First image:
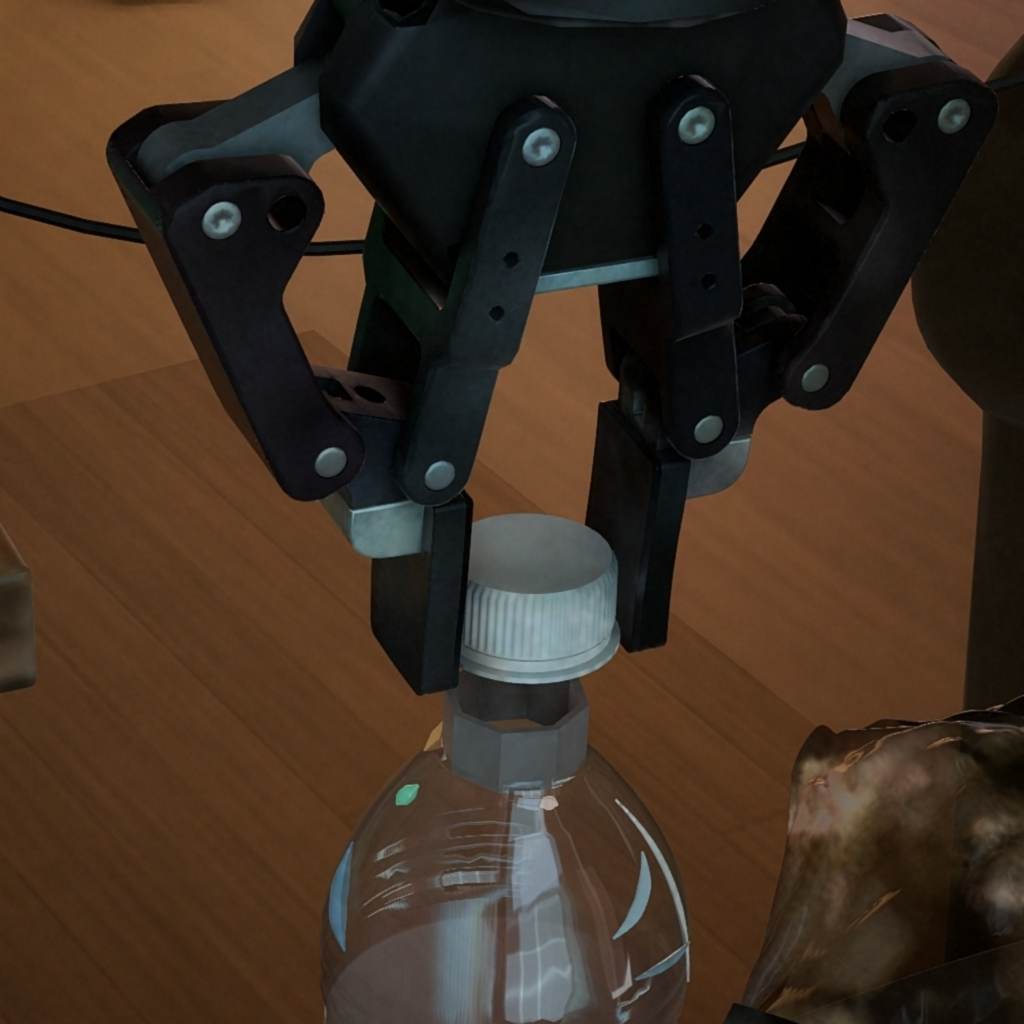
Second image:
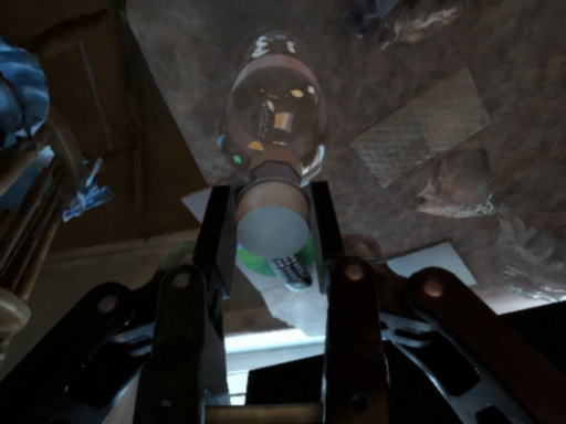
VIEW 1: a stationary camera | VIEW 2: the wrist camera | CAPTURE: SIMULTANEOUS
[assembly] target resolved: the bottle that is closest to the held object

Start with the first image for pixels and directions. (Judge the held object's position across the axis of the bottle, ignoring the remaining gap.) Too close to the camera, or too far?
Too close.

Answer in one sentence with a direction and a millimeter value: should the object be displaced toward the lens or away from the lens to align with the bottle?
It should be displaced 3.0 mm away from the lens.

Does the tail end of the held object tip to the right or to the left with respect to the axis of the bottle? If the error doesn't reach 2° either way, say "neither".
neither

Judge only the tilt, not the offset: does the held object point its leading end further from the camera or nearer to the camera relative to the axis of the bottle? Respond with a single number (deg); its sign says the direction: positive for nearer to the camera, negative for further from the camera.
1.3

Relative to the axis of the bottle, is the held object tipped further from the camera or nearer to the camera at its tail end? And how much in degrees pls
further, 1.3°
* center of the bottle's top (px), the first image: (516, 694)
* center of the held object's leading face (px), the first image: (526, 636)
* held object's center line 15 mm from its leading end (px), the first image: (529, 556)
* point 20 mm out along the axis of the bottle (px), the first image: (521, 591)
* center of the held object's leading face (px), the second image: (273, 208)
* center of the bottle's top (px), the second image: (274, 183)
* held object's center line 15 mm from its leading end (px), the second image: (272, 233)
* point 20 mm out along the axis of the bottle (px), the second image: (273, 213)
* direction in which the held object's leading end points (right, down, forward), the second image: [0.00, -0.63, 0.78]
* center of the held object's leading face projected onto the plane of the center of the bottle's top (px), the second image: (274, 189)
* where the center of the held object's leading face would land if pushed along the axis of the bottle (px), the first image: (522, 704)
